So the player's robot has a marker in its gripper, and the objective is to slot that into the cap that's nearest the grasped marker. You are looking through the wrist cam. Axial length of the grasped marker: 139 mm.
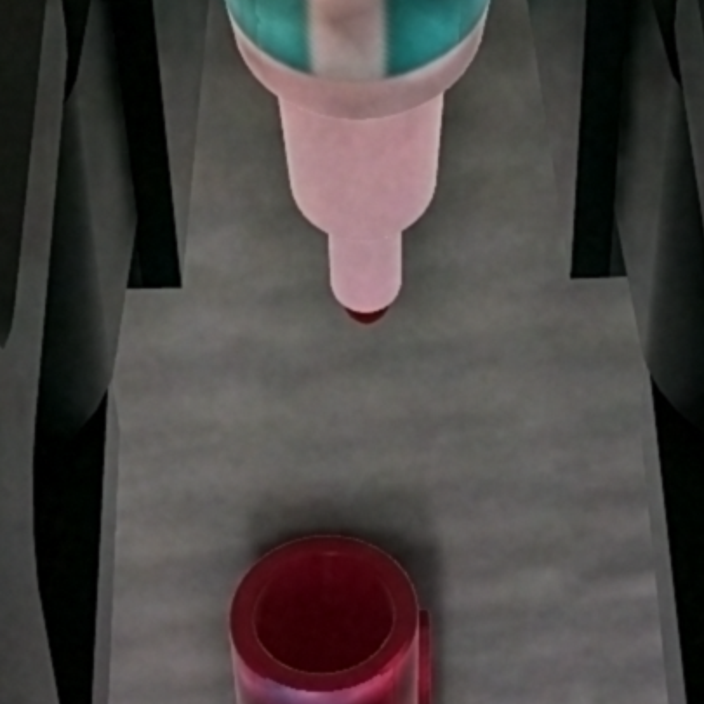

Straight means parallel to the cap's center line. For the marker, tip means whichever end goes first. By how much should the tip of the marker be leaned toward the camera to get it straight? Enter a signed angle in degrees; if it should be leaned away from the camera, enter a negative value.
17°
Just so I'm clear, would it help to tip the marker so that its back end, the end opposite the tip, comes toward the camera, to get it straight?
No
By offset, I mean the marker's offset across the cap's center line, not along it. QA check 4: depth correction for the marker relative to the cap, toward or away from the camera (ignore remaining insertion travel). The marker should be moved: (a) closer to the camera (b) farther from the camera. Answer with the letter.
a
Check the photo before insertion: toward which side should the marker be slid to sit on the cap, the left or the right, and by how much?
The left, 4.3 mm
